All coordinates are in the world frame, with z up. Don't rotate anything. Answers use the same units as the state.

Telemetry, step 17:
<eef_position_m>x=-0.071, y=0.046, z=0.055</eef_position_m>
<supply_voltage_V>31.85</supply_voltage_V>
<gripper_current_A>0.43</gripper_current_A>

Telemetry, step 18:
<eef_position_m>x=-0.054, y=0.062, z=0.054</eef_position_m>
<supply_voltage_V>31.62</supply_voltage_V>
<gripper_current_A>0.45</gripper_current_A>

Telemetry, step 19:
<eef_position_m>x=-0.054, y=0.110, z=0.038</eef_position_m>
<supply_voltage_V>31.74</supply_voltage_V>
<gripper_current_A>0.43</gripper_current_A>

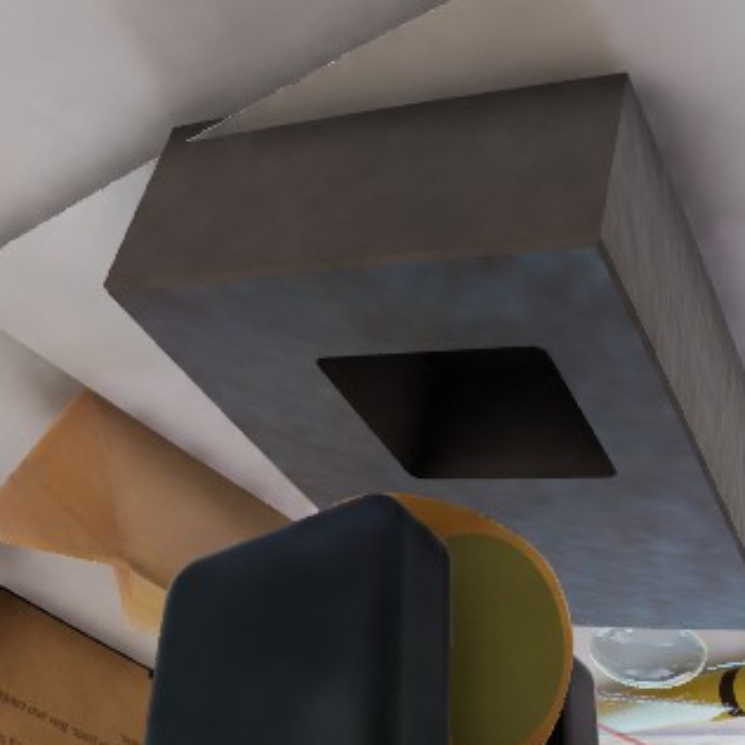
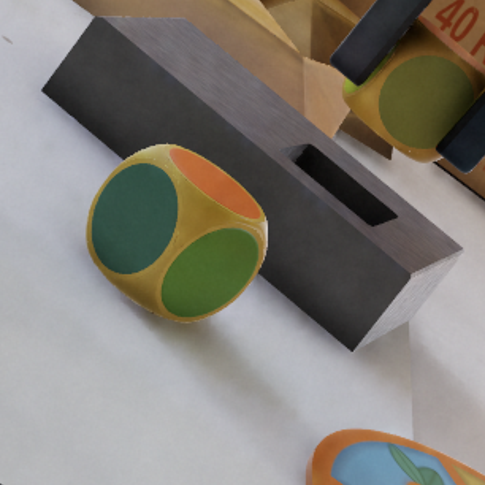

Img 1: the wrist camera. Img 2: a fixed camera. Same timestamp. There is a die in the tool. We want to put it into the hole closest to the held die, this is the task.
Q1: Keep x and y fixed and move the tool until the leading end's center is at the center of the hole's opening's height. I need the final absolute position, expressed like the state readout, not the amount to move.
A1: x=-0.054, y=0.110, z=0.026
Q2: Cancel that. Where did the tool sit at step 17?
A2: x=-0.071, y=0.046, z=0.055
